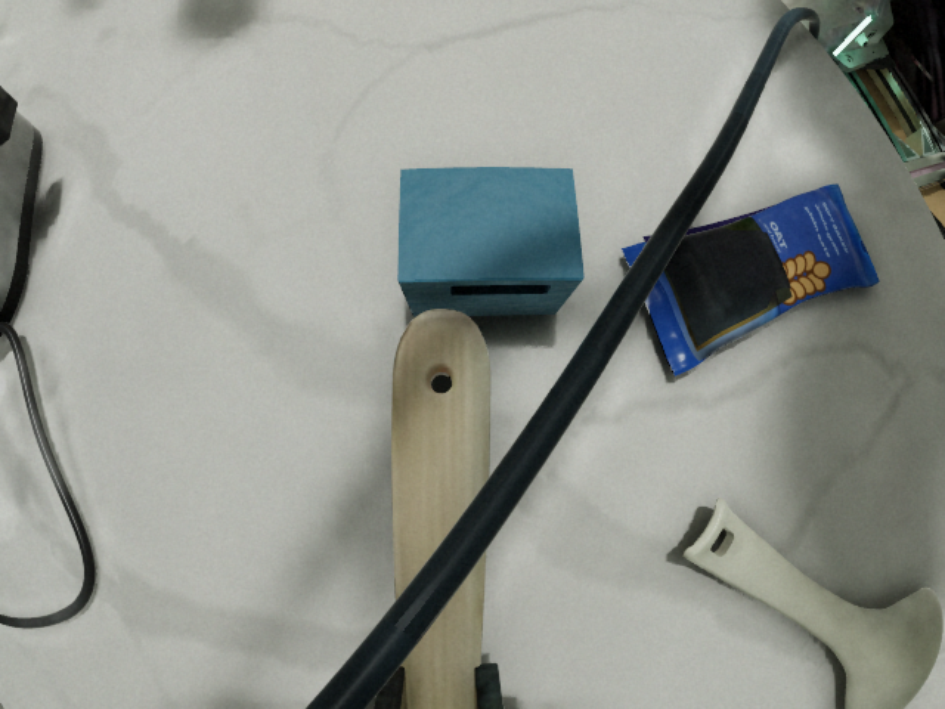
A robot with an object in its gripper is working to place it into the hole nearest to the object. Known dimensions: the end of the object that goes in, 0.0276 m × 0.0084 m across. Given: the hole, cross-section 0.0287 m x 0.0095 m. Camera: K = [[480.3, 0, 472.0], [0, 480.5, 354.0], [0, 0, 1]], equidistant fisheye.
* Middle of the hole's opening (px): (500, 289)
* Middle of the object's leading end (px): (443, 310)
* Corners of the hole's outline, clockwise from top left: (449, 286), (552, 284), (546, 293), (450, 295)
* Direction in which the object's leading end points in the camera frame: [0.03, -0.99, 0.14]
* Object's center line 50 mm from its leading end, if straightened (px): (447, 485)
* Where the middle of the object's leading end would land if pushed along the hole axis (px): (443, 293)

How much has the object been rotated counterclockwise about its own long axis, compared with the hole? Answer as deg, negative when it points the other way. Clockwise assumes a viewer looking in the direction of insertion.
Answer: -2

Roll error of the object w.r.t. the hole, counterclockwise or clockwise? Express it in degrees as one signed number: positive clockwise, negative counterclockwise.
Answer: 2

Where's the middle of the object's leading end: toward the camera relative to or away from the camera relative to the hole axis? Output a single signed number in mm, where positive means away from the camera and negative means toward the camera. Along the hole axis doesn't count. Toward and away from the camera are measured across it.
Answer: 2.4

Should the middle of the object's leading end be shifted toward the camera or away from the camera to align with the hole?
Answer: Toward

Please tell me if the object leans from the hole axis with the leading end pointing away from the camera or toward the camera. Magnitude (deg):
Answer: Toward, 1 deg

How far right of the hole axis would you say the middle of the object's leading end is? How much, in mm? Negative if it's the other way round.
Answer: -16.4

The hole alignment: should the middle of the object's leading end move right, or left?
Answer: Right
